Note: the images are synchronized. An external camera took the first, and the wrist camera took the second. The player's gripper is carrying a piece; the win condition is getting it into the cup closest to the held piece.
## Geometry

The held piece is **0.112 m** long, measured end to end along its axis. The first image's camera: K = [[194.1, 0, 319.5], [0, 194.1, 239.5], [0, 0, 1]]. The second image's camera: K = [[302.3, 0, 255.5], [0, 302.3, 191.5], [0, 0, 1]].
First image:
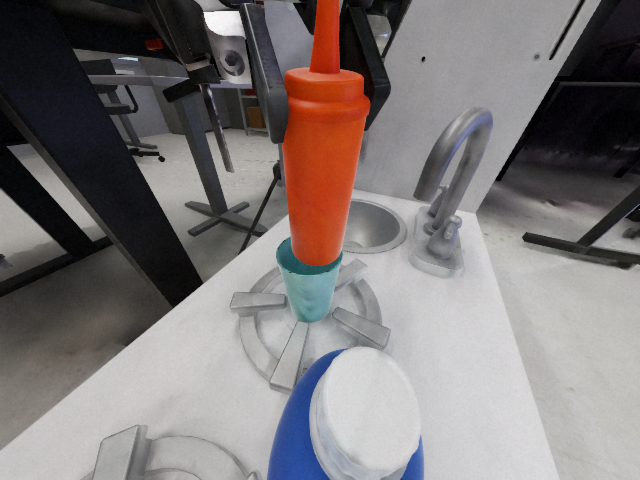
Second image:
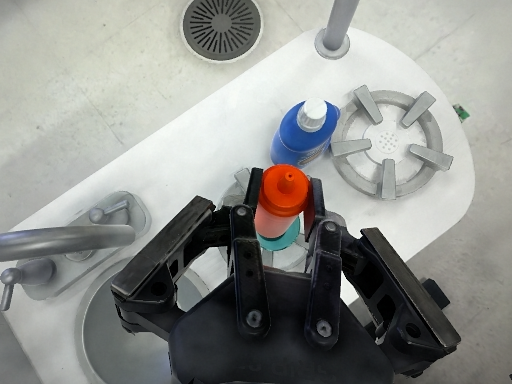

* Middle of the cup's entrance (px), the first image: (309, 251)
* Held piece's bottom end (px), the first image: (316, 246)
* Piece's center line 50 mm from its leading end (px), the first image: (319, 182)
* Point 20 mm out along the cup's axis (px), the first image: (309, 228)
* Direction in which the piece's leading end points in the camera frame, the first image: [-0.04, 0.67, 0.74]
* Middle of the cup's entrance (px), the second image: (274, 224)
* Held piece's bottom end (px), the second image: (270, 218)
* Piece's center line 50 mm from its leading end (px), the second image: (277, 204)
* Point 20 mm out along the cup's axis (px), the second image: (275, 223)
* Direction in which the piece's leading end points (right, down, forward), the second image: [-0.05, 0.30, 0.95]
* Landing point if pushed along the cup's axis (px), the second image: (270, 219)
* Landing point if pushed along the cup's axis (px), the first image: (316, 253)

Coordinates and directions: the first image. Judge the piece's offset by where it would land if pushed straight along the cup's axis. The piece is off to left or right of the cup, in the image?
Right

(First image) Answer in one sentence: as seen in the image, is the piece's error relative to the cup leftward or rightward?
Its error is rightward.

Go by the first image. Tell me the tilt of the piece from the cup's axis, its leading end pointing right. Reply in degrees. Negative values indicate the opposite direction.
-1

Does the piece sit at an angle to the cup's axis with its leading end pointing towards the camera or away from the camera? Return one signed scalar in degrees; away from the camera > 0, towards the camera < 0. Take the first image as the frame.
10

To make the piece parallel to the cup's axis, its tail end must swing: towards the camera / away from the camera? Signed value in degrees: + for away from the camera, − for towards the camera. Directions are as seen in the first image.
10

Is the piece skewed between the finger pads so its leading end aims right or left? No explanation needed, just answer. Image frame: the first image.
Left

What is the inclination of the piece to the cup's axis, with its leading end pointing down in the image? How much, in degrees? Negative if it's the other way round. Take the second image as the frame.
10

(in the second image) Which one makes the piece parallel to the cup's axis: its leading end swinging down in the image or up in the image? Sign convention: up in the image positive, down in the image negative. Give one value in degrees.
10
